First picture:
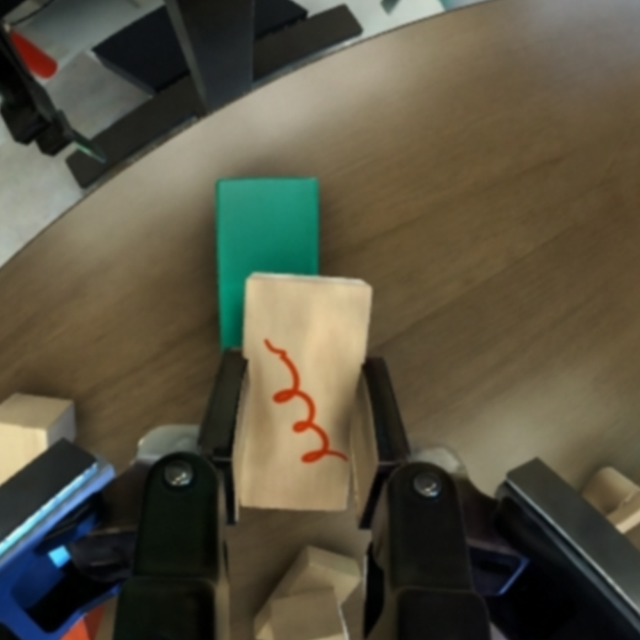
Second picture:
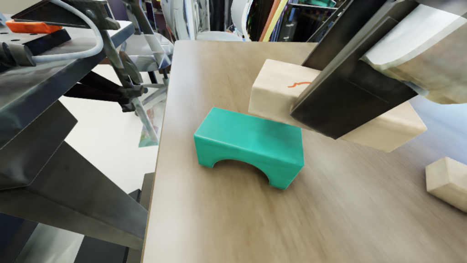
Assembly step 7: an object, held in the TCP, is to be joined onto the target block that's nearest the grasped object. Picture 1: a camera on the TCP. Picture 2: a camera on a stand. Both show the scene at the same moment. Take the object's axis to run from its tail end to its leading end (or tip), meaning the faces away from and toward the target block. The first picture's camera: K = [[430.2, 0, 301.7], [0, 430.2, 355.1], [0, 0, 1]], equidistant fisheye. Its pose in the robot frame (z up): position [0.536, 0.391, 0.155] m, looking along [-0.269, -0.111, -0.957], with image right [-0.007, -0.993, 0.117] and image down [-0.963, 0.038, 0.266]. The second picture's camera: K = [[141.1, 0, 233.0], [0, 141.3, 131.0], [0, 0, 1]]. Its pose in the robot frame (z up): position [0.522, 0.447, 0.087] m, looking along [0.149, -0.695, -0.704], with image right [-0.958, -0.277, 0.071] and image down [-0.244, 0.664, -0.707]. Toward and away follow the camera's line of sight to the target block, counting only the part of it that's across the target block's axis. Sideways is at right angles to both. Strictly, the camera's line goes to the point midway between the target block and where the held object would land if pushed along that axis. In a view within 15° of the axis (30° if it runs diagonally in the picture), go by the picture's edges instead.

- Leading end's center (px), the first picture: (299, 386)
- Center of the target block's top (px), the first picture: (268, 278)
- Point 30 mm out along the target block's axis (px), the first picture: (274, 290)
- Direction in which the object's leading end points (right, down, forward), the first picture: [-0.02, -0.27, 0.96]
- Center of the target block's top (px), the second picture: (250, 130)
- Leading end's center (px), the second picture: (312, 111)
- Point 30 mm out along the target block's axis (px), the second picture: (261, 81)
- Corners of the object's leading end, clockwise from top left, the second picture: (261, 83), (371, 110), (388, 154), (247, 113)
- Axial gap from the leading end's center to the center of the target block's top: 16.5 mm
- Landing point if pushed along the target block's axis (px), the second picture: (299, 134)
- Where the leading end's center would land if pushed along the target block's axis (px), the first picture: (293, 368)
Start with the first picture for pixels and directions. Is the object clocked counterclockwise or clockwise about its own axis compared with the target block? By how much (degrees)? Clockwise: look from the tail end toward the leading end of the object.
Clockwise, 4°
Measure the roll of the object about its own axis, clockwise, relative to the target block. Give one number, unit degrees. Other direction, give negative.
4
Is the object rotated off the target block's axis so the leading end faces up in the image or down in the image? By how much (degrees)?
0°
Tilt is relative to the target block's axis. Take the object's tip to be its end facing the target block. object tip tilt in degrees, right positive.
5
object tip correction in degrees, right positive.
-5
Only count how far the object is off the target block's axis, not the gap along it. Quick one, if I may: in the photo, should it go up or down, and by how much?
Up, 27.8 mm
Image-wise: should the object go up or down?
Up
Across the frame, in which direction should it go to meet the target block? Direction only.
left
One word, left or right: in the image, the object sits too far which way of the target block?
right
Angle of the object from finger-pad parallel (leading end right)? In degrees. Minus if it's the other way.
0
